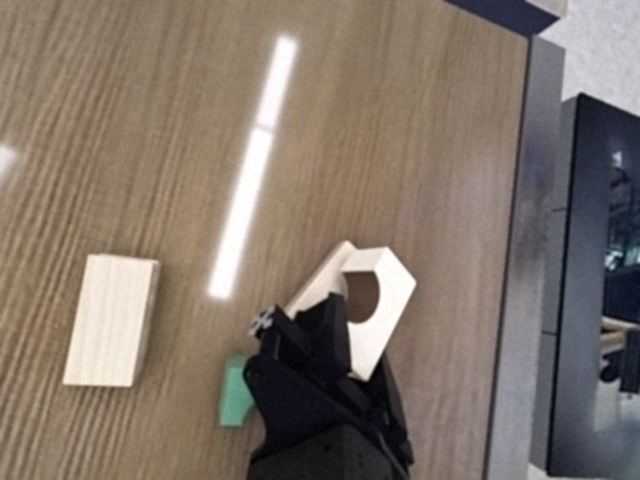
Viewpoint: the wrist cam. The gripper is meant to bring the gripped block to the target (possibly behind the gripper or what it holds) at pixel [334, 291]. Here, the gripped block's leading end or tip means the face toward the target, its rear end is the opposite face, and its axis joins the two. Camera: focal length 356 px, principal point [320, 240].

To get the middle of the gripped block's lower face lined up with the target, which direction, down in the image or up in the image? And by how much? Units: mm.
Up, 8.0 mm
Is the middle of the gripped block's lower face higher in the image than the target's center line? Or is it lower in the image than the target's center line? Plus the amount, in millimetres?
Lower, 8.0 mm
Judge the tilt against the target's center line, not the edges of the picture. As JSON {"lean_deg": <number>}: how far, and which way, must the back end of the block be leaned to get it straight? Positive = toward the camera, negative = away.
{"lean_deg": 18.4}
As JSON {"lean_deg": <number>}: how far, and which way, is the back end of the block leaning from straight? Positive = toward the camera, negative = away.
{"lean_deg": -18.4}
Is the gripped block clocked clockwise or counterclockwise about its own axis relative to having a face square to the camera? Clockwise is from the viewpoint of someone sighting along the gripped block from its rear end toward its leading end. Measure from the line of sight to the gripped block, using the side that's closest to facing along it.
Clockwise
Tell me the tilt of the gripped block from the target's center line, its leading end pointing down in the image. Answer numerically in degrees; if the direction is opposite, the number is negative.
6.1
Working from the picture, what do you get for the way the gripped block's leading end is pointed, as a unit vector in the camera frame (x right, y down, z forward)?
[-0.59, 0.09, 0.80]
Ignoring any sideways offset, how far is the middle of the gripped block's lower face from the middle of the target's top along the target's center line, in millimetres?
12.9 mm
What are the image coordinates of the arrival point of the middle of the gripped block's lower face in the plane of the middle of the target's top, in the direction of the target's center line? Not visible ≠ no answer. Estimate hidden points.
[333, 305]
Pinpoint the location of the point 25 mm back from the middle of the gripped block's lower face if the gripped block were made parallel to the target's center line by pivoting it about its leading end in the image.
[358, 313]
